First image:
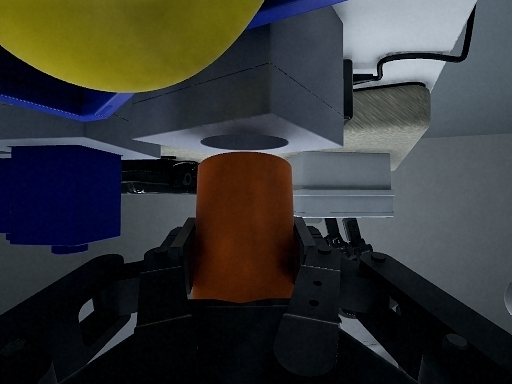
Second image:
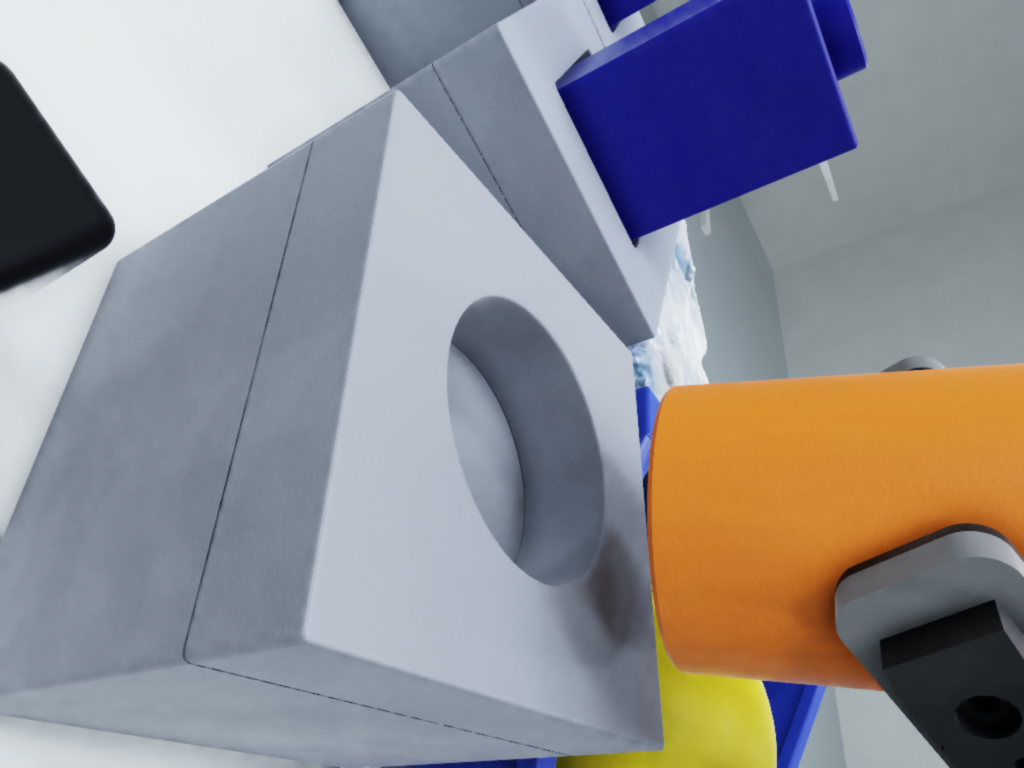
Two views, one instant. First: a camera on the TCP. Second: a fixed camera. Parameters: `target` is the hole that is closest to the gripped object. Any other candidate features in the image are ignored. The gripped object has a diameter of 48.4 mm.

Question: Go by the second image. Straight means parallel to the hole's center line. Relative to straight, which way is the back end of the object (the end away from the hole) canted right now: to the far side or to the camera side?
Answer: Far side
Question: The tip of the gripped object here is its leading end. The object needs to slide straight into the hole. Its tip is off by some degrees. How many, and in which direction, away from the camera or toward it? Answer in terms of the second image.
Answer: 6 degrees, toward the camera.
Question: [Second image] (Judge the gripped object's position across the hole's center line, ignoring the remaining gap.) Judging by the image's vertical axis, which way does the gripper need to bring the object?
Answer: Up
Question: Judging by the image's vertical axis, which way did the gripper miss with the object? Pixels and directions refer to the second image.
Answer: Down
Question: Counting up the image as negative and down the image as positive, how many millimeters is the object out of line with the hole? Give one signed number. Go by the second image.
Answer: +21 mm
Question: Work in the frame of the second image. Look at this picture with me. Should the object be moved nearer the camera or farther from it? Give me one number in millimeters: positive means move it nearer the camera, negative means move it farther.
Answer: +10 mm
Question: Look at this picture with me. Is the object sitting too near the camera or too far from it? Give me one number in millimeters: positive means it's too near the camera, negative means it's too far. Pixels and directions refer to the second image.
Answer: -10 mm
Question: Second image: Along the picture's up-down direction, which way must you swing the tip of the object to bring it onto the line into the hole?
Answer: Downward
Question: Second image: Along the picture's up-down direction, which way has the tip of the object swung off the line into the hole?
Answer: Upward
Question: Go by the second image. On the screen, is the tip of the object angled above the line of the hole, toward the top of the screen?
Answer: Yes
